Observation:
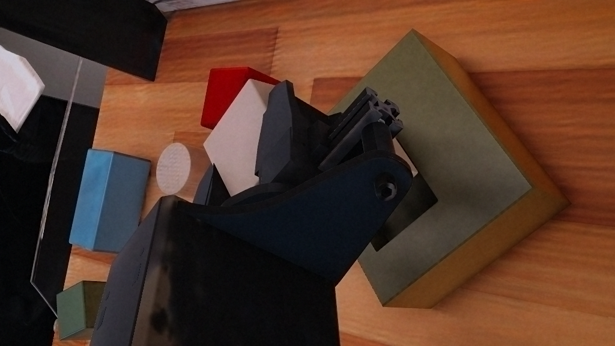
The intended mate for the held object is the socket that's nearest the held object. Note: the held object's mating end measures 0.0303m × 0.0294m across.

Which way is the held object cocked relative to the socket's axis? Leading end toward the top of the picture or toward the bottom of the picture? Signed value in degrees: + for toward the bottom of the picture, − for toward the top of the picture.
-6

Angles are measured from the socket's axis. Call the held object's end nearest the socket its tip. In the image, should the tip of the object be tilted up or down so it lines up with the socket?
down

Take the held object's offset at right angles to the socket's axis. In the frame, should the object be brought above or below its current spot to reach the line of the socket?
Below

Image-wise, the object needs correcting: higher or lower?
Lower

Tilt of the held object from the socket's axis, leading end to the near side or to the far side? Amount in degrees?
6° to the near side

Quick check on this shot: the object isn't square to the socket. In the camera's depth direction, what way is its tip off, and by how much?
Toward the camera, 6°

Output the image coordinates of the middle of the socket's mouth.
(386, 195)

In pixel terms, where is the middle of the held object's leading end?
(373, 170)

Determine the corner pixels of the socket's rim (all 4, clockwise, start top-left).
(339, 189), (396, 137), (438, 200), (375, 253)

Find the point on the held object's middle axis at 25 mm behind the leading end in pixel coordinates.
(326, 162)

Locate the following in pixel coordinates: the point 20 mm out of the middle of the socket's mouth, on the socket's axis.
(356, 186)

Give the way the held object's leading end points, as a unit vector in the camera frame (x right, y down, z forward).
[0.72, 0.11, 0.68]

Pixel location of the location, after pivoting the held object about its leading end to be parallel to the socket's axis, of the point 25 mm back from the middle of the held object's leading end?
(333, 157)

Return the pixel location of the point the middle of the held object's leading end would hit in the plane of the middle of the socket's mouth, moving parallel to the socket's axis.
(388, 175)
